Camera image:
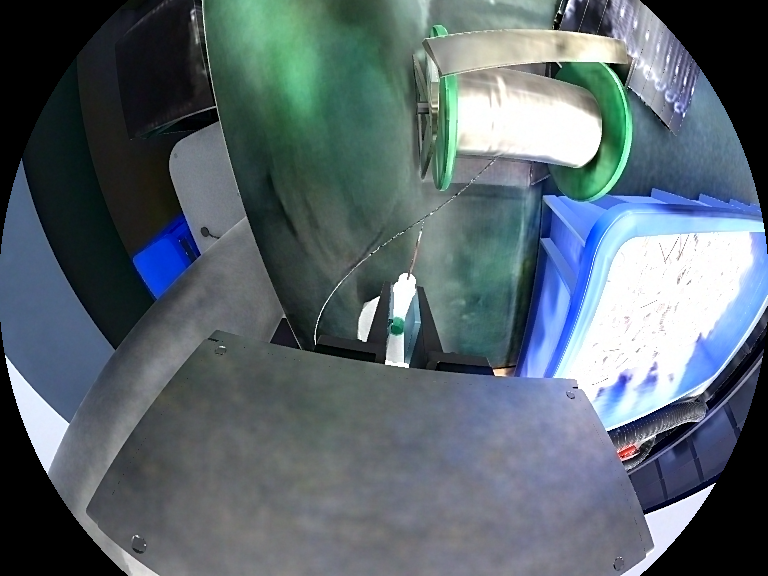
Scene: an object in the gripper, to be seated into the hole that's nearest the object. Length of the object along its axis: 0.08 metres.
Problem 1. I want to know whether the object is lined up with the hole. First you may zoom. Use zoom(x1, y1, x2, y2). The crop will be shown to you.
zoom(330, 260, 430, 360)
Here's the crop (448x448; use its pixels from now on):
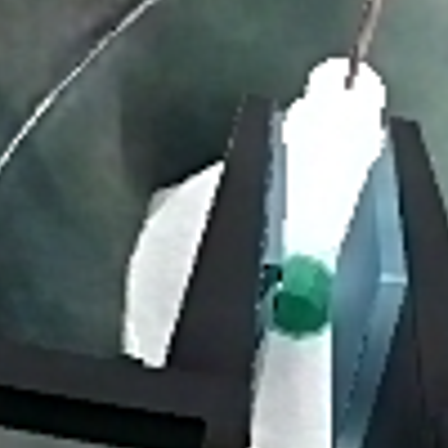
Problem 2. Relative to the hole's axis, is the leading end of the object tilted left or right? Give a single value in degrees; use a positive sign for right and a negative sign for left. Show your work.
Leading end at (305,224)
50 mm back along its center line: (369,10)
If it were straight, that would be at (374,16)
The difference has a component of 6.1 px left
At about 8.85 px/mm, that's 6.1 / 8.85 = 0.7 mm
Its tail end leans asin(0.7 / 50) = 1° that way, so its leading end points right
Final answer: 1
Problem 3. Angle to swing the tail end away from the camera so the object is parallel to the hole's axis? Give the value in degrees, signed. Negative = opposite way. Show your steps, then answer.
If it were straight, the object would be seen about 30° from end-on
It's seen about 30° from end-on
Its tail end leans 30 - 30 = 0°
Final answer: 0
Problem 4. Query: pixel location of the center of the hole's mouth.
(299,296)
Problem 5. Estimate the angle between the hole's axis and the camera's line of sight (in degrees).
26°
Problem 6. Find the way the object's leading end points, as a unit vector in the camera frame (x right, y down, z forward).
[-0.10, 0.55, 0.83]
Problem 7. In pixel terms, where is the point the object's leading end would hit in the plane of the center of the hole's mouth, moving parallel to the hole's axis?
(280,299)
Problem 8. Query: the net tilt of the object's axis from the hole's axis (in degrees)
1°
